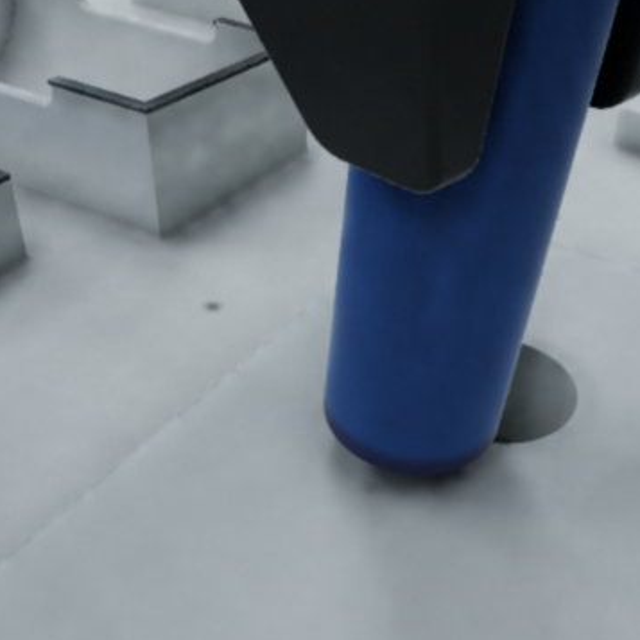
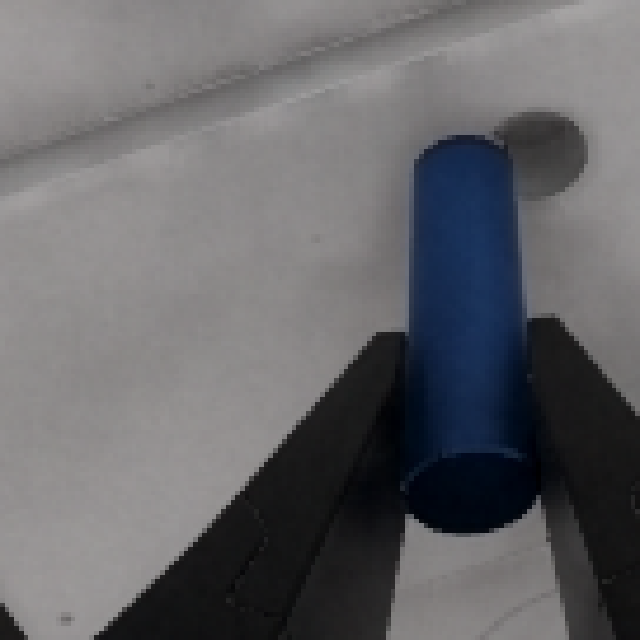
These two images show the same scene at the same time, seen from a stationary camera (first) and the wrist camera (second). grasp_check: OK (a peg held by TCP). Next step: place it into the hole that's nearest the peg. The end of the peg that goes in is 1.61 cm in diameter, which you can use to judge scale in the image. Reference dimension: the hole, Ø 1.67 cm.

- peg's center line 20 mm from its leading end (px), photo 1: (447, 231)
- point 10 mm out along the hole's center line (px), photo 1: (505, 303)
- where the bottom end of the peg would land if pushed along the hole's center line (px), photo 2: (462, 160)
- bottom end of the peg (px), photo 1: (411, 411)
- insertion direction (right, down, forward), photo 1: [-0.10, 0.81, 0.57]
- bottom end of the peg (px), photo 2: (463, 172)
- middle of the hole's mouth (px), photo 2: (535, 156)

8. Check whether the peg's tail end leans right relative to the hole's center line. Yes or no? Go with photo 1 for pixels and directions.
yes

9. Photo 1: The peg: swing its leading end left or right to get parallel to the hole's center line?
right
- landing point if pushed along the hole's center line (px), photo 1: (409, 435)

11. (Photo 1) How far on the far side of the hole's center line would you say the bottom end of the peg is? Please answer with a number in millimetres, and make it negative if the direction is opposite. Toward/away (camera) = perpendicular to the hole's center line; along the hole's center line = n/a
-9

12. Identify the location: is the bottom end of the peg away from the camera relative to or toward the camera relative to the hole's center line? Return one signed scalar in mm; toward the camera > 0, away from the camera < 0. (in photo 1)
9
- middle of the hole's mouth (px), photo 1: (494, 385)

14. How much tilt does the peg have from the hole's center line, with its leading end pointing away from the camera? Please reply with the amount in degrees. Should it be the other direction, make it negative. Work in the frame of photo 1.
5
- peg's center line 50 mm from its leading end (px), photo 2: (472, 495)
